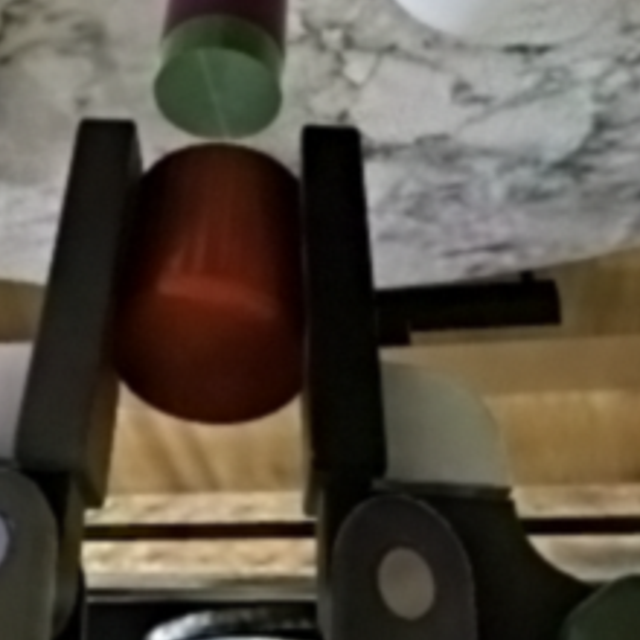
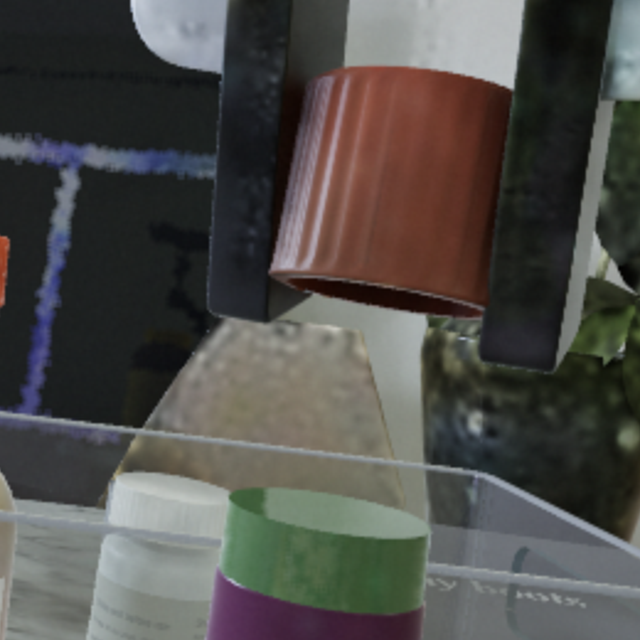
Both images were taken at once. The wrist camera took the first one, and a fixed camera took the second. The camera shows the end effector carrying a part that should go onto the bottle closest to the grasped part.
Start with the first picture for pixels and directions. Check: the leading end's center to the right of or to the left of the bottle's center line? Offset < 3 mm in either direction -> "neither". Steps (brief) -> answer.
Leading end at (221, 211), bottle at (217, 96)
Gap along the axis ≈ 22.6 mm
Pushed straight on, it lands at (232, 88)
Its miss has a component of 13.9 px to the right
Scale that way ≈ 6.34 px/mm
Offset = 13.9 / 6.34 = 2.2 mm
Final answer: neither
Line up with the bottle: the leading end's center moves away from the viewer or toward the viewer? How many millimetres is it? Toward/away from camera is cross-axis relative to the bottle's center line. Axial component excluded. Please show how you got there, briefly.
The first picture: leading end at (221, 211), bottle at (217, 96)
The second picture: leading end at (383, 298), bottle at (328, 510)
Let g be the gap along the axis, d the offset away from the first picture's camera, and s the offset to the right in the first picture
s ≈ 2.2 mm
In the first picture it looks 14.8 mm out along the axis: 0.72 g + 0.69 d - 0.01 s = 14.8
In the second picture it looks 22.5 mm out along the axis: 0.98 g - 0.18 d - 0.06 s = 22.5
Solving: g = 22.7 mm, d = -2.2 mm
Final answer: 2.2 mm away
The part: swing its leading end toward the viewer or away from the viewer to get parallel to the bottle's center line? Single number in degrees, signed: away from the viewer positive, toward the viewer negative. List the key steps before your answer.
If it were straight, the part would be seen about 53° from end-on
It's seen about 44° from end-on
Its back end leans 53 - 44 = 9° toward the viewer, so its leading end points away from the viewer
Final answer: -9
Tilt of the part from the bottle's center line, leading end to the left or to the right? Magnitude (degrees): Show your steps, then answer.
Leading end at (221, 211)
20 mm back along its center line: (211, 344)
If it were straight, that would be at (208, 360)
The difference has a component of 2.0 px to the right
At about 8.77 px/mm, that's 2.0 / 8.77 = 0.2 mm
Its back end leans asin(0.2 / 20) = 1° that way, so its leading end points to the left
Final answer: 1° left
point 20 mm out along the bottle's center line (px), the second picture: (352, 320)
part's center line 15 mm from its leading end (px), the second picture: (409, 158)
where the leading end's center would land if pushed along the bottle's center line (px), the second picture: (355, 512)
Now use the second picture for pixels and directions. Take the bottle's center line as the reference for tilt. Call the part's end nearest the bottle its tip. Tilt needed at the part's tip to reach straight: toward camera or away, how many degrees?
Away, 8°
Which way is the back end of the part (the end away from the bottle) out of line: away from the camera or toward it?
Away from the camera
